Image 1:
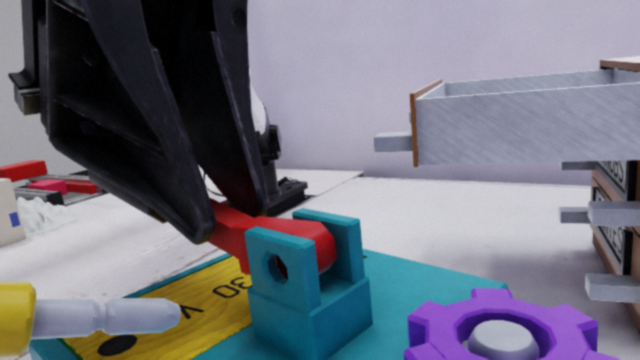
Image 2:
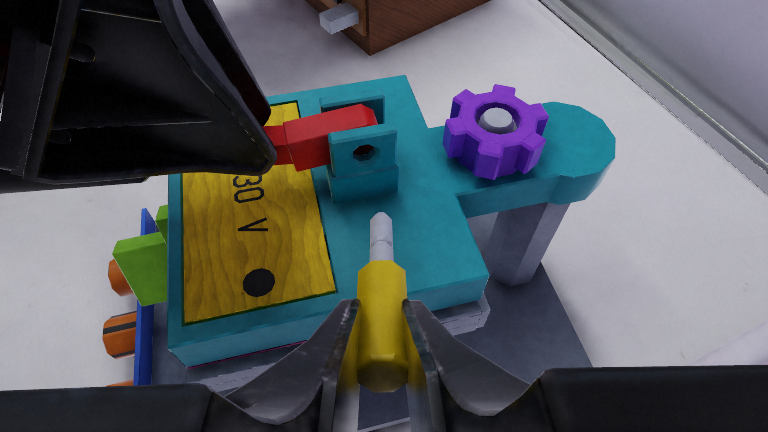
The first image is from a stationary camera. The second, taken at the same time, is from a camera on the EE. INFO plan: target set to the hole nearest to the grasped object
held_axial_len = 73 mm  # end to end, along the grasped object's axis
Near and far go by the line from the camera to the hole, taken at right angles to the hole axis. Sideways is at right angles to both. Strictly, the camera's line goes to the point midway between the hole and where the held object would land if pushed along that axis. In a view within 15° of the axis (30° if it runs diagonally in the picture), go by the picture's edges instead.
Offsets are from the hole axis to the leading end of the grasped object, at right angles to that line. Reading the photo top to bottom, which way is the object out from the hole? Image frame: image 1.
Toward the top

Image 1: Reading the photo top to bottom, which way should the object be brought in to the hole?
Toward the bottom

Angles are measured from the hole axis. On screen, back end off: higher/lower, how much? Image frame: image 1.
Higher, 24°
